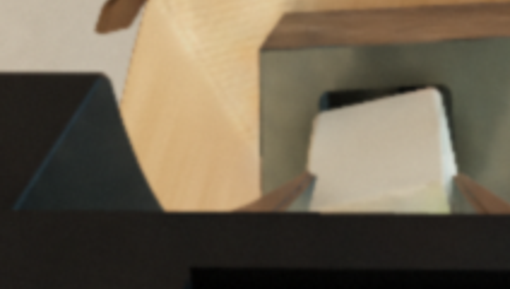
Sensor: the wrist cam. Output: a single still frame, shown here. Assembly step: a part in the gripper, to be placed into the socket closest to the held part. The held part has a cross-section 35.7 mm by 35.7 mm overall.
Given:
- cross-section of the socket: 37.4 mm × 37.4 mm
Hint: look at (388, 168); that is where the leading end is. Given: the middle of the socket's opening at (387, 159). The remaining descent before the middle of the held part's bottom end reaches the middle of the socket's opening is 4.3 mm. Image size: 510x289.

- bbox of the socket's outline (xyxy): [318, 84, 459, 236]
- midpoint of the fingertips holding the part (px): (378, 191)
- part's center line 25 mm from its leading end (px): (389, 207)
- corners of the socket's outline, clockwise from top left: (318, 91), (451, 84), (459, 228), (322, 236)
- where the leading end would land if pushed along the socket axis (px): (388, 162)
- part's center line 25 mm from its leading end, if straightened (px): (390, 215)
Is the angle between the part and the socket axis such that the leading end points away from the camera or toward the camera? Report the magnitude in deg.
away, 4 deg
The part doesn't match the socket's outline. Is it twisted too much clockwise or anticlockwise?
anticlockwise
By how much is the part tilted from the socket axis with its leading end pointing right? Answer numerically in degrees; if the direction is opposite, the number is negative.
1
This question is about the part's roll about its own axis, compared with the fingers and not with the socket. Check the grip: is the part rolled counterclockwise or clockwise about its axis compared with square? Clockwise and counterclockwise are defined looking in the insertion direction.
counterclockwise
